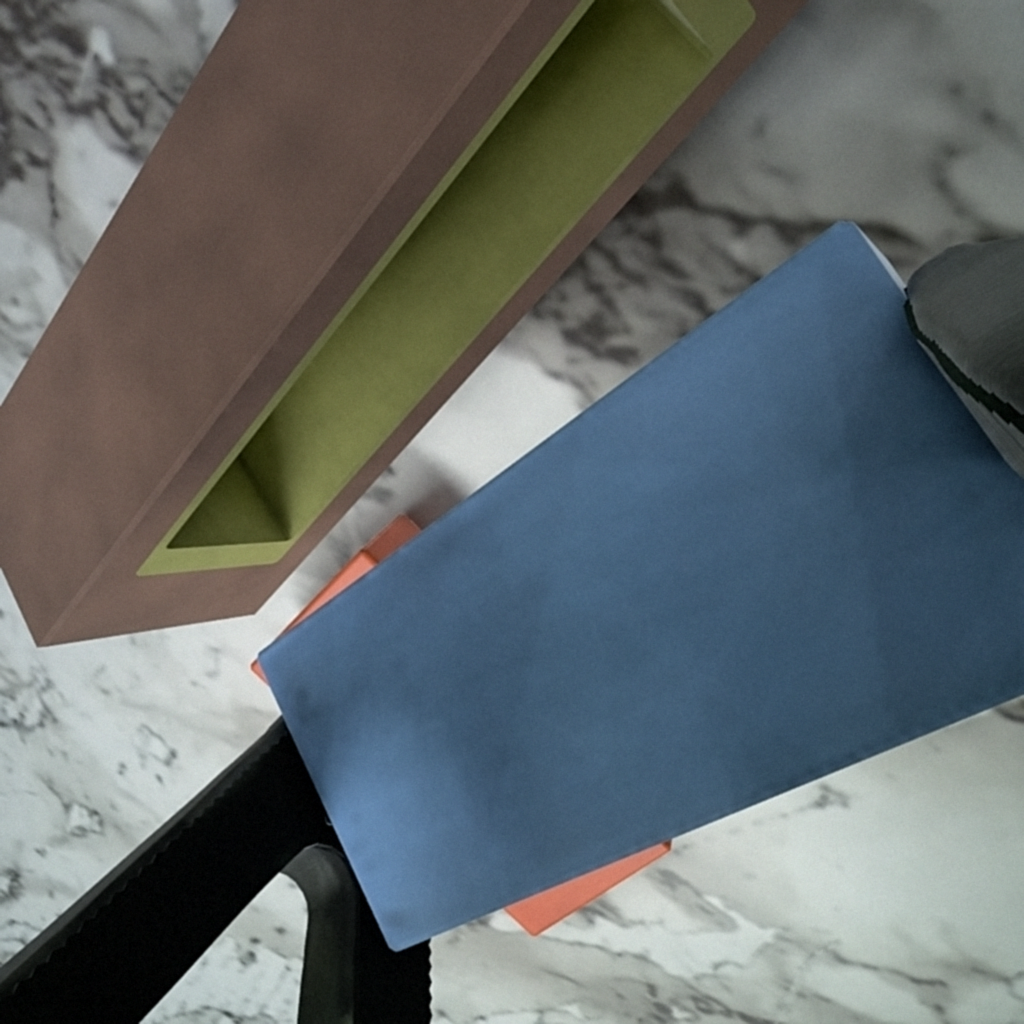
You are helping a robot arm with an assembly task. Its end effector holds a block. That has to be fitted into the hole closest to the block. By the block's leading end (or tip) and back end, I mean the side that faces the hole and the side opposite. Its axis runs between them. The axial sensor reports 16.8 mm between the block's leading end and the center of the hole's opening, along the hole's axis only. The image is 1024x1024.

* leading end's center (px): [531, 478]
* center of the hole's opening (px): [416, 323]
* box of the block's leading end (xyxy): [251, 212, 884, 655]
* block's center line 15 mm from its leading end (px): [622, 641]
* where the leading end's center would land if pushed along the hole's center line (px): [425, 332]
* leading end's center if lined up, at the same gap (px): [524, 472]
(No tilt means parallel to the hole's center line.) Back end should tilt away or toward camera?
toward
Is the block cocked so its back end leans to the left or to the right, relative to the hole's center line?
left
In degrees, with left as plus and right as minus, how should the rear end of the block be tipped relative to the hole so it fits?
-7°
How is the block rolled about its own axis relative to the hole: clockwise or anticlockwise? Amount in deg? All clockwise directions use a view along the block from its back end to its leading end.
1° anticlockwise
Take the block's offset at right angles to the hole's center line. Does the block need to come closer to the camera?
Yes.
